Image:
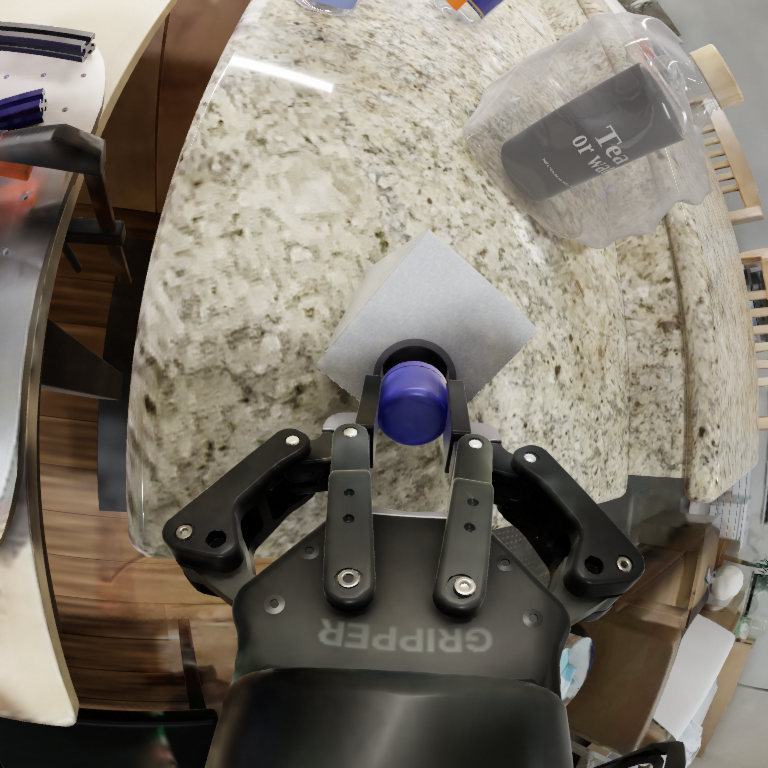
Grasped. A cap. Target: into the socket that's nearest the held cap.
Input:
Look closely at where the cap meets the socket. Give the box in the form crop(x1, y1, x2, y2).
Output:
crop(350, 330, 490, 470)
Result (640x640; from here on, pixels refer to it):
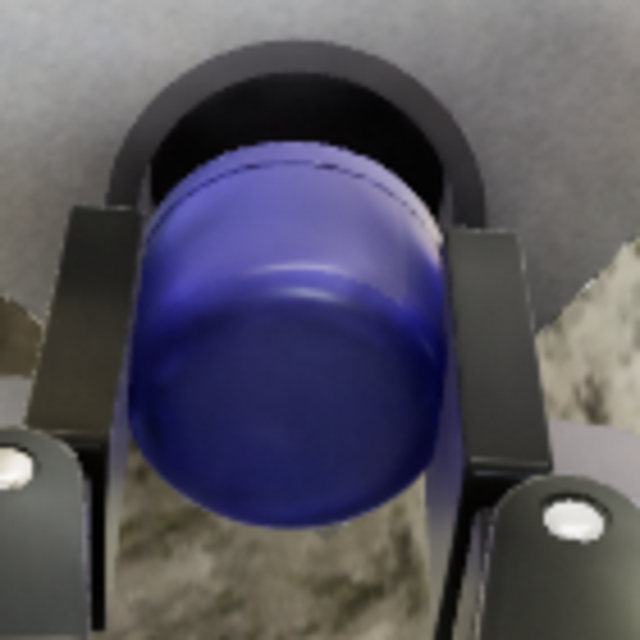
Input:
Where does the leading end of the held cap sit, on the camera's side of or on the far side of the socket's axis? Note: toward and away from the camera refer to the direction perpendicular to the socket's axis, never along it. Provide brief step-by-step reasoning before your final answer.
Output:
Leading end at [292, 276], socket at [295, 224]
Gap along the axis ≈ 5.9 mm
Pushed straight in, it lands at [293, 254]
Its miss has a component of 30.2 px away from the camera
Scale that way ≈ 9.1 px/mm
Offset = 30.2 / 9.1 = 3.3 mm
=> far side
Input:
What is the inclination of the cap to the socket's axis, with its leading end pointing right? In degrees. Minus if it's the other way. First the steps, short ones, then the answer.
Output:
Leading end at [292, 276]
20 mm back along its center line: [288, 395]
If it were straight, that would be at [290, 363]
The difference has a component of 0.7 px left
At about 11.15 px/mm, that's 0.7 / 11.15 = 0.1 mm
Its back end leans asin(0.1 / 20) = 0° that way
=> 0
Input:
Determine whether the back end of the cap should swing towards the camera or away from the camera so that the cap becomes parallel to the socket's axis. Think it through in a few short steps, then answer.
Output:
If it were straight, the cap would be seen about 23° from end-on
It's seen about 32° from end-on
Its back end leans 32 - 23 = 9° away from the camera, so its leading end points towards the camera
=> towards
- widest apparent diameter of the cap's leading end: 308 px
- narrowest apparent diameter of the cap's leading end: 259 px
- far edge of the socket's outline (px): [291, 367]
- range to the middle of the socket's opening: 18.2 cm
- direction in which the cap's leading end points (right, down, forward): [0.08, -0.52, 0.85]
